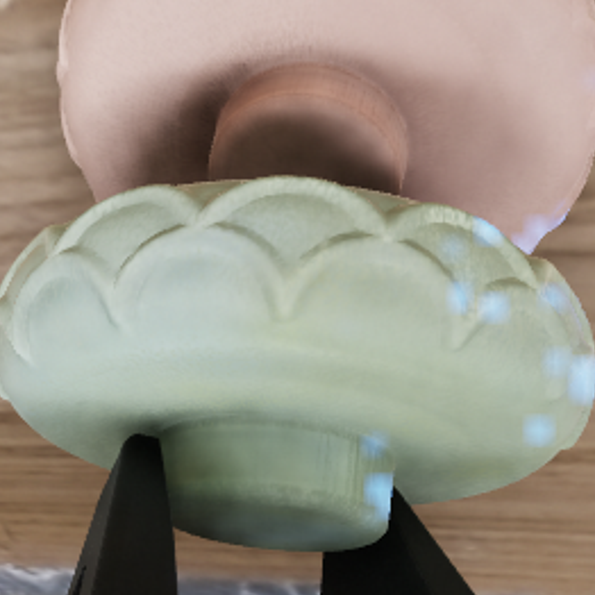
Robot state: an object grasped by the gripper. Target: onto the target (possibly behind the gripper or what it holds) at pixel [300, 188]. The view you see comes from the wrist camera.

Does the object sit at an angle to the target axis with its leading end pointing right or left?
Left
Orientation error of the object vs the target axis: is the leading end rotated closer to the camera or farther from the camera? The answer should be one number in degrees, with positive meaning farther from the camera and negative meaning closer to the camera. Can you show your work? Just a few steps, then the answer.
If it were straight, the object would be seen about 43° from end-on
It's seen about 65° from end-on
Its tail end leans 65 - 43 = 22° farther from the camera, so its leading end points closer to the camera
=> -22
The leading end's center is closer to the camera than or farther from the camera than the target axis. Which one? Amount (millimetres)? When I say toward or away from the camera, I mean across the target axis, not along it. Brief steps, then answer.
Leading end at (287, 311), target at (300, 188)
Gap along the axis ≈ 21.5 mm
Pushed straight on, it lands at (310, 204)
Its miss has a component of 13.7 px farther from the camera
Scale that way ≈ 6.21 px/mm
Offset = 13.7 / 6.21 = 2.2 mm
=> Farther, 2.2 mm
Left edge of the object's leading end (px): (26, 284)
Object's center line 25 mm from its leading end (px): (269, 517)
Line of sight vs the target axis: 36 degrees
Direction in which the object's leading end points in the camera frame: [0.11, -0.93, 0.34]
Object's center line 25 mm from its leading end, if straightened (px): (251, 475)
